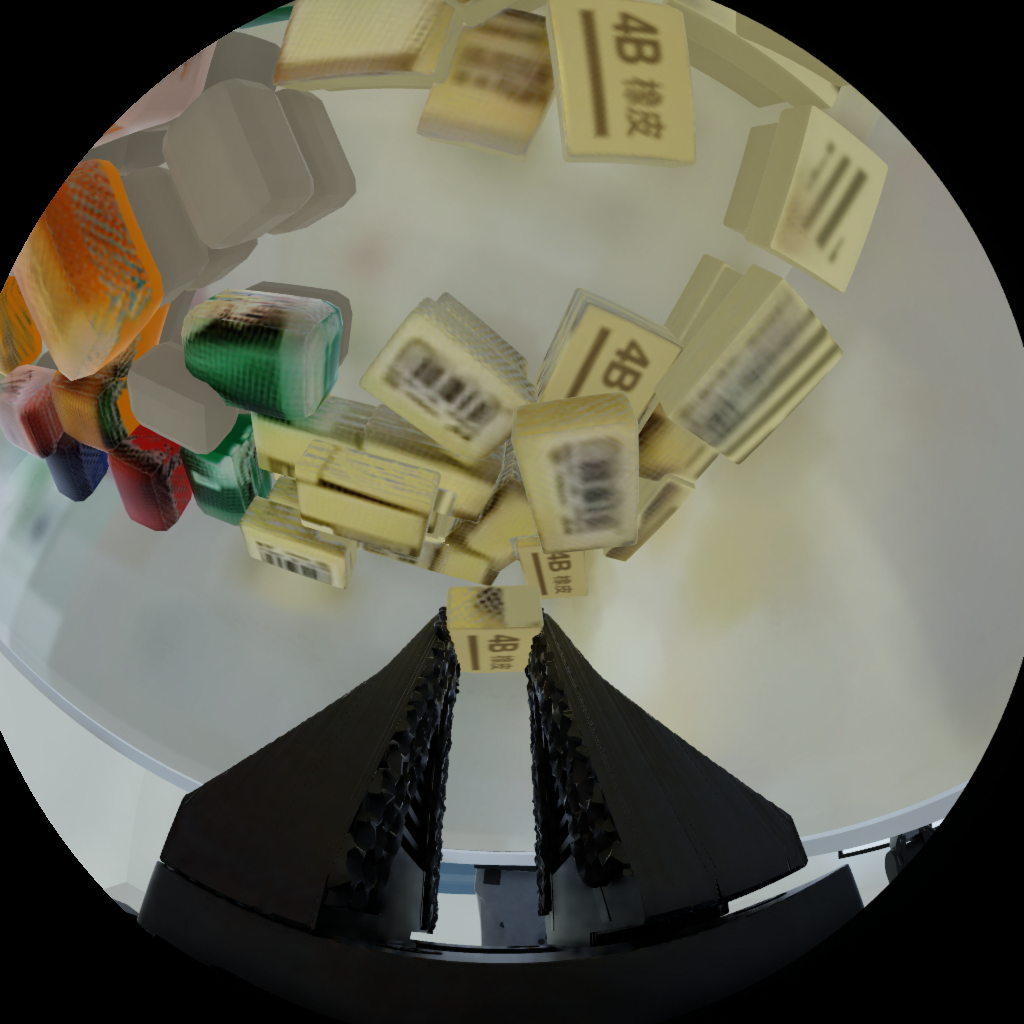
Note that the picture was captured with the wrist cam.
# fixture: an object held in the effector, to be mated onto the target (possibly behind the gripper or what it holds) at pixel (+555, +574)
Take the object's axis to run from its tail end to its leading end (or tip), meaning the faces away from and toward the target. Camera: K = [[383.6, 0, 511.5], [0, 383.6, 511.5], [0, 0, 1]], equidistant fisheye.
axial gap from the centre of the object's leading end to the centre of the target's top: 13.9 mm
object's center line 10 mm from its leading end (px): (494, 650)
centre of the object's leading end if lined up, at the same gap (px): (555, 617)
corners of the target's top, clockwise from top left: (513, 546), (585, 540), (589, 597), (530, 601)

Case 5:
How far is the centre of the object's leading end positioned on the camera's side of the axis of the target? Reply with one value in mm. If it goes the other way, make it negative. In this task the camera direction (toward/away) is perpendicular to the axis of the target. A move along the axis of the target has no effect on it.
+0.3

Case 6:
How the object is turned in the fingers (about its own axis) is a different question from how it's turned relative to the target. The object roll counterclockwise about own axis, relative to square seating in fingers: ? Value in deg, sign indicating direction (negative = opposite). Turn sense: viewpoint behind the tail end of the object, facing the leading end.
0
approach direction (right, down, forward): [0.05, -0.72, 0.69]

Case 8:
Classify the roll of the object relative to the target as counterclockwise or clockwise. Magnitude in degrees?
clockwise, 14°

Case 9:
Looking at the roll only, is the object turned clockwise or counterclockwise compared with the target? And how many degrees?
clockwise, 14°

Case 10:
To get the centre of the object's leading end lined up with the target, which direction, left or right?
right

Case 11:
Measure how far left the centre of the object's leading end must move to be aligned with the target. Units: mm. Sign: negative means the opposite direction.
-16.5

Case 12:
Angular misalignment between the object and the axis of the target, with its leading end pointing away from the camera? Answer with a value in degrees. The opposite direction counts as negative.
-2

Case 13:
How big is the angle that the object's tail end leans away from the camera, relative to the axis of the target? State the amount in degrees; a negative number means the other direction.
+2

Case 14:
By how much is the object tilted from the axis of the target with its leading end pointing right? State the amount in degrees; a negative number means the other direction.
-6

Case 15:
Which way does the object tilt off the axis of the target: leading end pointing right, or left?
left
